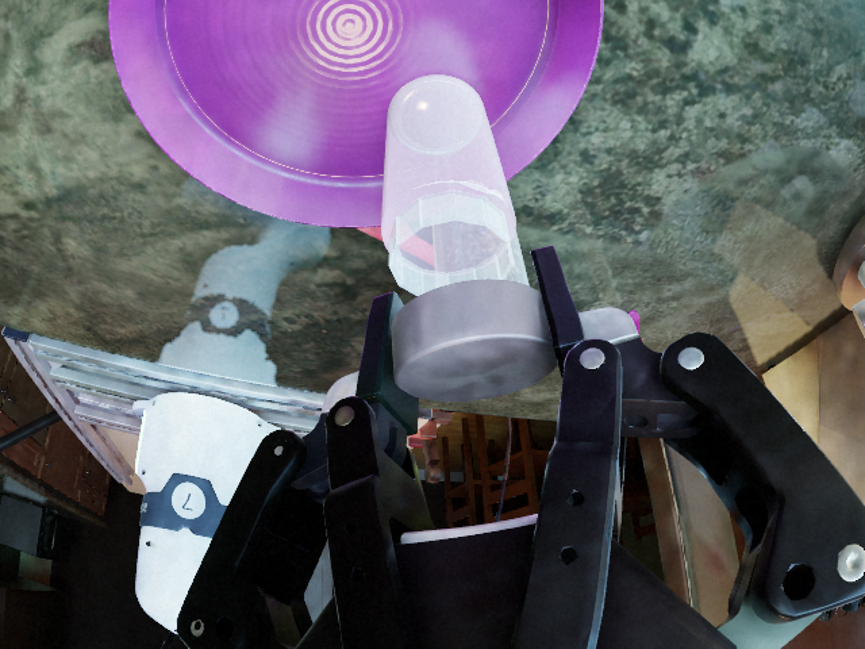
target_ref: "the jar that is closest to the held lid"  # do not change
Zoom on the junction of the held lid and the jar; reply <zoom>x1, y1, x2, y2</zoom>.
<zoom>330, 150, 600, 420</zoom>
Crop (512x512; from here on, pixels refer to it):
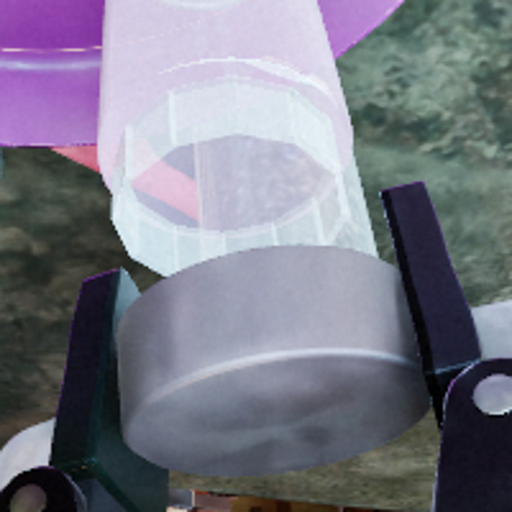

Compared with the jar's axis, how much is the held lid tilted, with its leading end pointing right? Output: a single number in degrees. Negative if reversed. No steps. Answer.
-2

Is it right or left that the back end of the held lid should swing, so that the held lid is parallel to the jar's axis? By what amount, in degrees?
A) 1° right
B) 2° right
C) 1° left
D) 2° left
D

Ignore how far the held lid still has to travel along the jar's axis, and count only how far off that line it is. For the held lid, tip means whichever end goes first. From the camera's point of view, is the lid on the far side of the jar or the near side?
The far side

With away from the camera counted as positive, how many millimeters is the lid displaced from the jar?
2 mm

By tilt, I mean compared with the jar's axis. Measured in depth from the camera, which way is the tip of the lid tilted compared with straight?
Toward the camera
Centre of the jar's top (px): (232, 216)
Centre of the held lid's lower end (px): (267, 328)
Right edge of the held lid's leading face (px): (413, 307)
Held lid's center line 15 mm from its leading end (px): (282, 426)
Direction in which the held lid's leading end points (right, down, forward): [-0.10, -0.88, 0.47]

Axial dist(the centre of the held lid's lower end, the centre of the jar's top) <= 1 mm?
No
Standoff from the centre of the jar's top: 20 mm
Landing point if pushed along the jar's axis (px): (254, 222)
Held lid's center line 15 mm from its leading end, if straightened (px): (277, 421)
